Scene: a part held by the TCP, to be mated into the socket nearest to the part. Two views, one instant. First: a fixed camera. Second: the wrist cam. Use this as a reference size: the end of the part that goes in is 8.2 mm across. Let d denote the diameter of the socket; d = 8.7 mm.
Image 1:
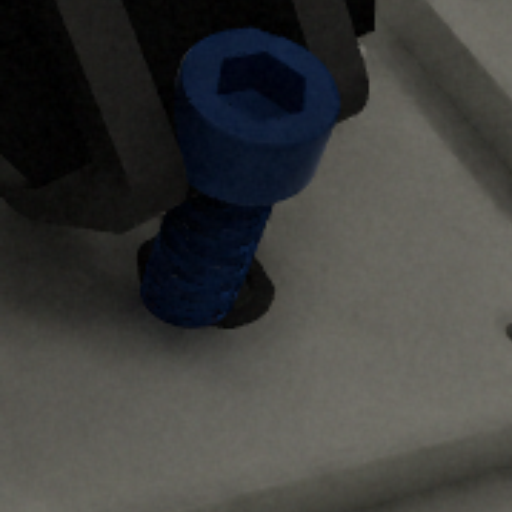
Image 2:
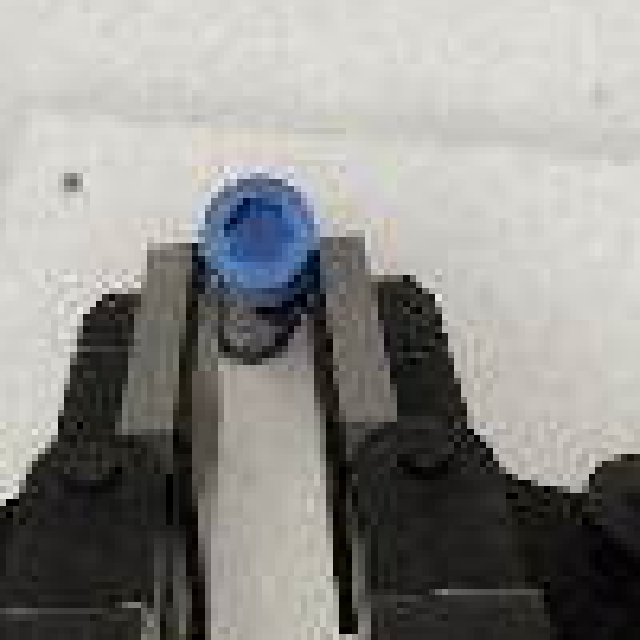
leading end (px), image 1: x=187, y=293
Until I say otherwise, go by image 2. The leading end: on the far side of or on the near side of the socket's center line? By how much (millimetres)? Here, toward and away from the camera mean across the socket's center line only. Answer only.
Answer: near side, 2.9 mm
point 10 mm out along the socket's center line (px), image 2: x=226, y=300
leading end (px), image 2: x=280, y=293
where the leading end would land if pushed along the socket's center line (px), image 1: x=183, y=302
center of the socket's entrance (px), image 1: x=206, y=277
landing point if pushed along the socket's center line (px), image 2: x=283, y=294
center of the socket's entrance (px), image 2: x=251, y=312
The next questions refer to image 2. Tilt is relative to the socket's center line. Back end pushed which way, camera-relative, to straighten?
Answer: Away from the camera.
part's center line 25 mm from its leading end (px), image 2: x=257, y=238
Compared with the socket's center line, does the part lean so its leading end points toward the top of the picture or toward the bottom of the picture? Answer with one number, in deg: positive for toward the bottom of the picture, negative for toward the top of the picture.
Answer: 9
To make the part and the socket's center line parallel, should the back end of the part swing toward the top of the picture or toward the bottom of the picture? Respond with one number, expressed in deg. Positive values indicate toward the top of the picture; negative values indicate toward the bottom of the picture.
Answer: -9
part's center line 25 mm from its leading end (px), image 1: x=255, y=112
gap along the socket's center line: 1.2 mm
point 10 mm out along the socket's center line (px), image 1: x=244, y=198
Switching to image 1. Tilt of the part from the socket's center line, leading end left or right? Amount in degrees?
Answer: right, 3°
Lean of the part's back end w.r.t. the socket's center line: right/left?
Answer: left
